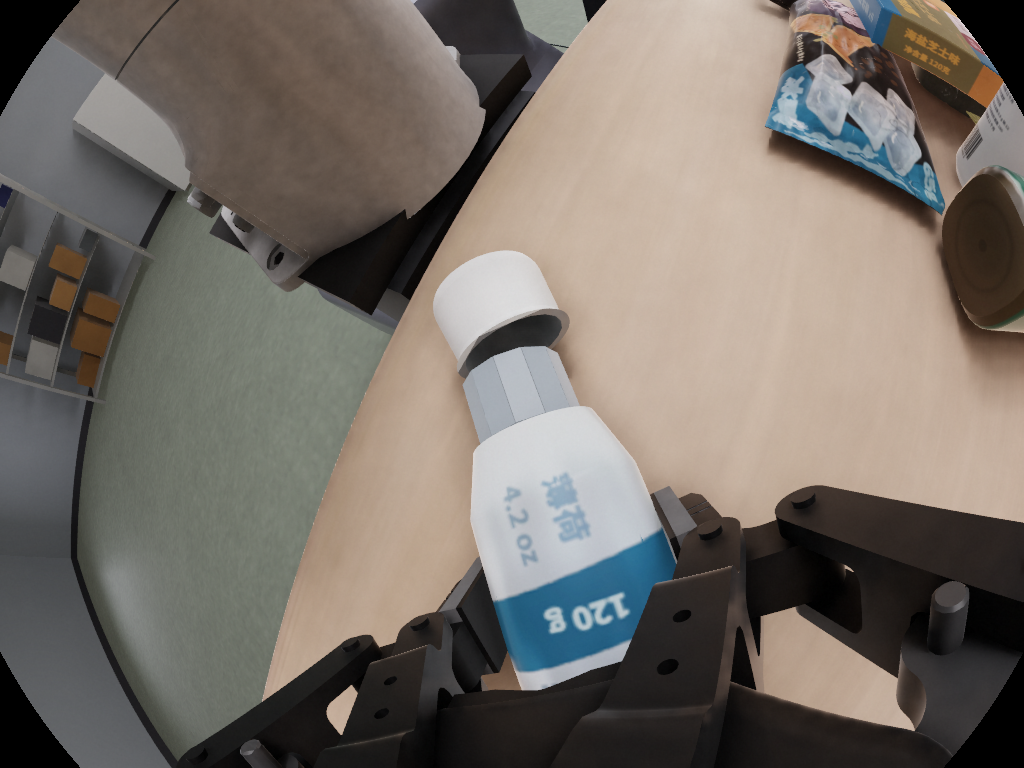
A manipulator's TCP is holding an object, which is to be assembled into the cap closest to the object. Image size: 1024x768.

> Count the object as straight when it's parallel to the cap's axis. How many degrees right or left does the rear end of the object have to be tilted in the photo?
6° right.

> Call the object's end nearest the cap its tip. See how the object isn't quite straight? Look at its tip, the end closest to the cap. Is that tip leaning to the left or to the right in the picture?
Right

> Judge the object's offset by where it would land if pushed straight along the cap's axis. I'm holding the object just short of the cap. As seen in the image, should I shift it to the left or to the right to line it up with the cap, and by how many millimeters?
To the right, 4.8 mm

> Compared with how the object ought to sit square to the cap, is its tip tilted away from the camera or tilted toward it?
Away from the camera

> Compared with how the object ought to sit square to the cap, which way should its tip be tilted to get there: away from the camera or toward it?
Toward it

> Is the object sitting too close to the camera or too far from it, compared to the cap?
Too far

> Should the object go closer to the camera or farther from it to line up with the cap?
Closer

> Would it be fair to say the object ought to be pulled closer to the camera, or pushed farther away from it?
pulled
